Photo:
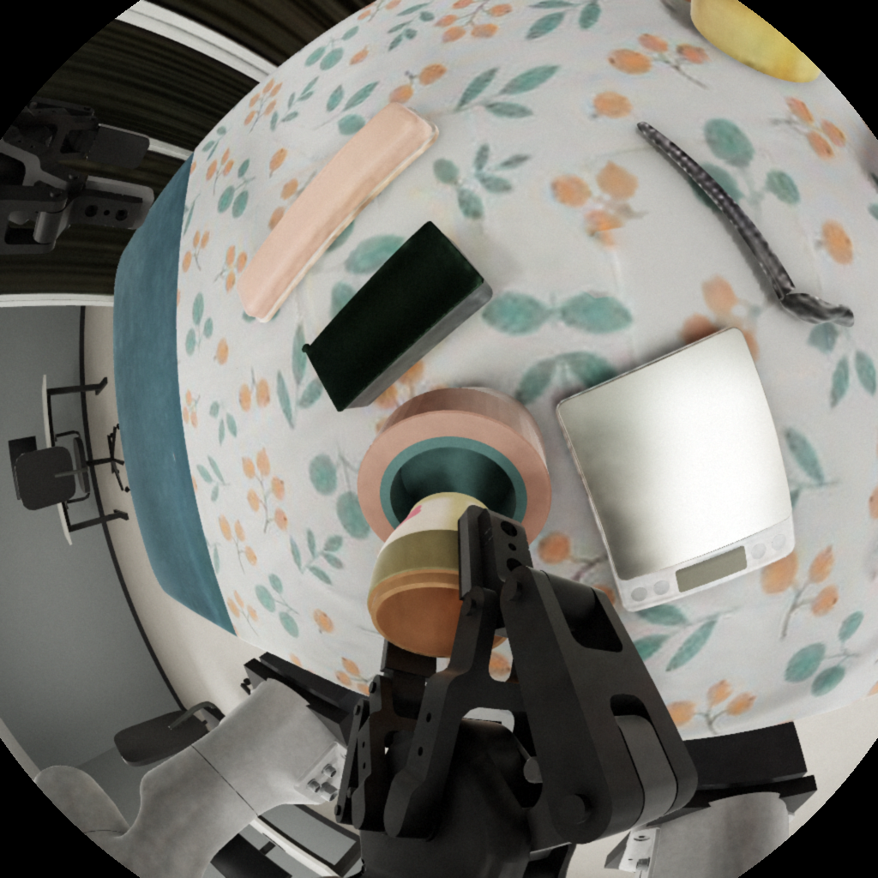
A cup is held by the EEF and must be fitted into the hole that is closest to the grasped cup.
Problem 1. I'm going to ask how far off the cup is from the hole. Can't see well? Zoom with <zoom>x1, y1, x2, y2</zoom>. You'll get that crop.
<zoom>290, 440, 570, 720</zoom>
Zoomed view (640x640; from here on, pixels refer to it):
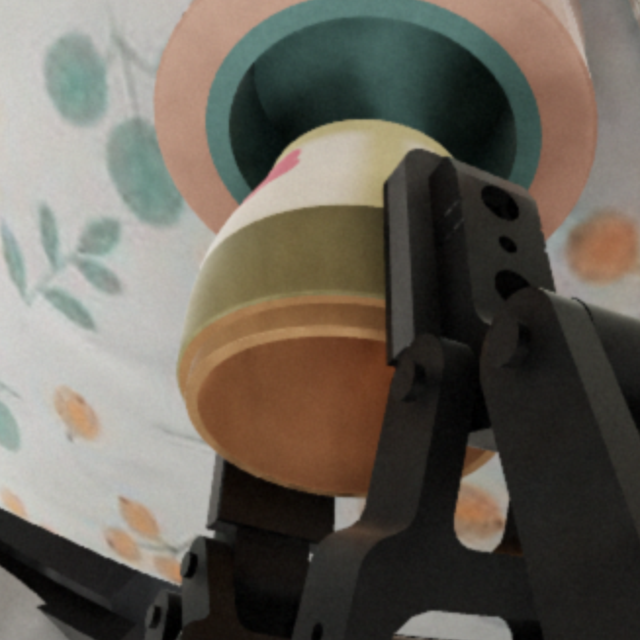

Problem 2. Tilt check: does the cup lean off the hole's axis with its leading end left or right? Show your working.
Leading end at (368, 195)
50 mm back along its center line: (348, 397)
If it were straight, that would be at (338, 389)
The difference has a component of 11.3 px right
At about 6.26 px/mm, that's 11.3 / 6.26 = 1.8 mm
Its tail end leans asin(1.8 / 50) = 2° that way, so its leading end points left
Answer: left

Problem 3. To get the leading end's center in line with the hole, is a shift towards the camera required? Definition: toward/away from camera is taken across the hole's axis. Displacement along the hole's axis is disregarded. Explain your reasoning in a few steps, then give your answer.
Leading end at (368, 195), hole at (371, 145)
Gap along the axis ≈ 3.0 mm
Pushed straight in, it lands at (369, 186)
Its miss has a component of 40.4 px away from the camera
Scale that way ≈ 3.85 px/mm
Offset = 40.4 / 3.85 = 10.5 mm
Answer: yes

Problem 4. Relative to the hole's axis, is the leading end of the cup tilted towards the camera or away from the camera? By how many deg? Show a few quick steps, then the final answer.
If it were straight, the cup would be seen about 40° from end-on
It's seen about 42° from end-on
Its tail end leans 42 - 40 = 2° away from the camera, so its leading end points towards the camera
Answer: towards, 2°

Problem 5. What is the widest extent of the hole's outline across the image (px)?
289 px

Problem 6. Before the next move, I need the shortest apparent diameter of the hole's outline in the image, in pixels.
232 px

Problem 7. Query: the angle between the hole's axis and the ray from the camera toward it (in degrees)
37°

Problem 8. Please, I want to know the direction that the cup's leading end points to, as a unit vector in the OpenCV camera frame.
[0.09, -0.48, 0.88]

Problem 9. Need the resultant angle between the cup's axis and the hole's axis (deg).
3°
